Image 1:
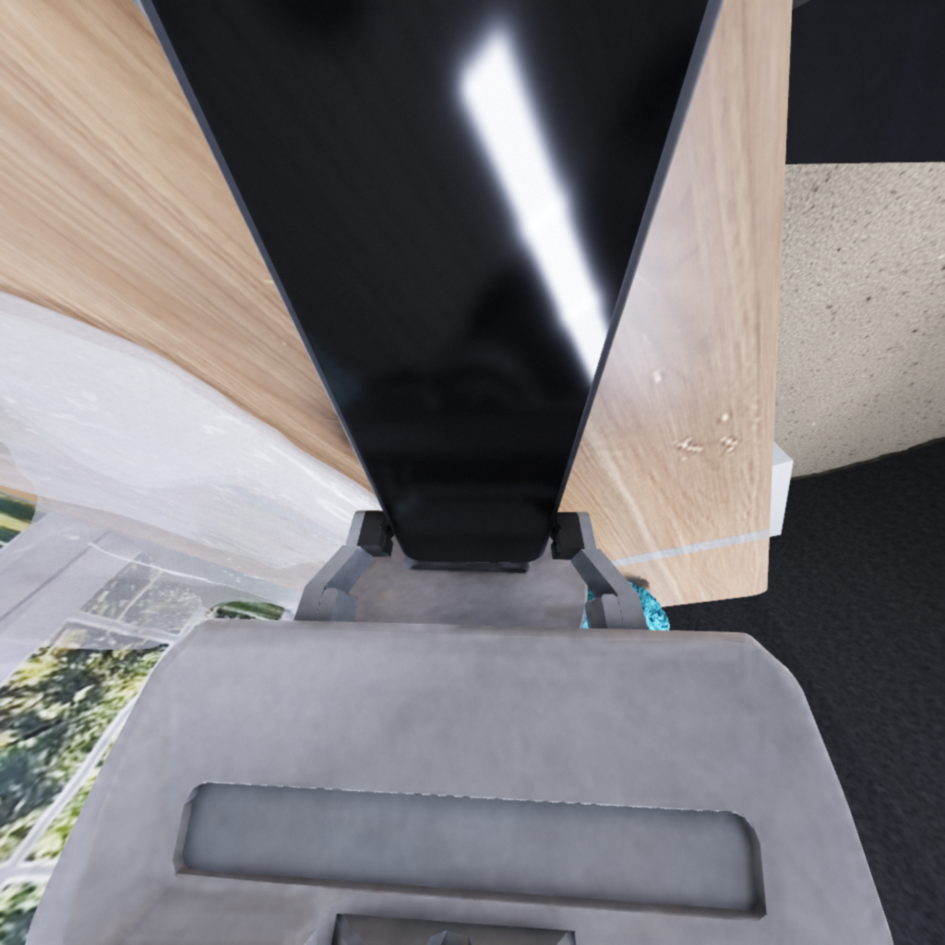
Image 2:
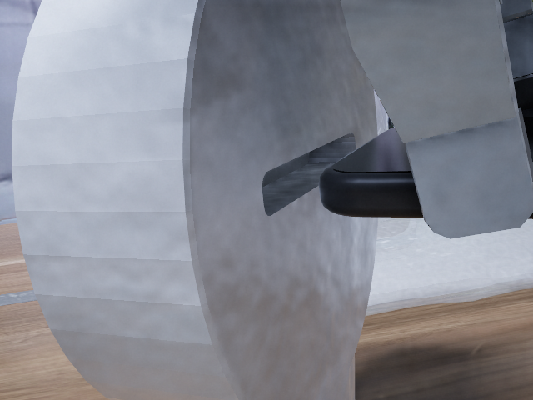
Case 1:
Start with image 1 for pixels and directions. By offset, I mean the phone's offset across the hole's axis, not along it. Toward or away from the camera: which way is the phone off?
Toward the camera
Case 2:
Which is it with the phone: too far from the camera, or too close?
Too close to the camera, 2.8 mm.
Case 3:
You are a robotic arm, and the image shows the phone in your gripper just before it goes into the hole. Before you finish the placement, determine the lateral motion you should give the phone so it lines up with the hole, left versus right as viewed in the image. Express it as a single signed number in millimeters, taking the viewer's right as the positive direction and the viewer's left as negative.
-5.3 mm
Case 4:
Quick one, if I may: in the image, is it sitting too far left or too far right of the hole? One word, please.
right
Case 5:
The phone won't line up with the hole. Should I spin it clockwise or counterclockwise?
Spin it 1.5° clockwise.
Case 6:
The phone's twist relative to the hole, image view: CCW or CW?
CCW
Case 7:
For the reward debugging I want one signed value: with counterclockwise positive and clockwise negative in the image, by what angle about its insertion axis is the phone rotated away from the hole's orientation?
1.5°
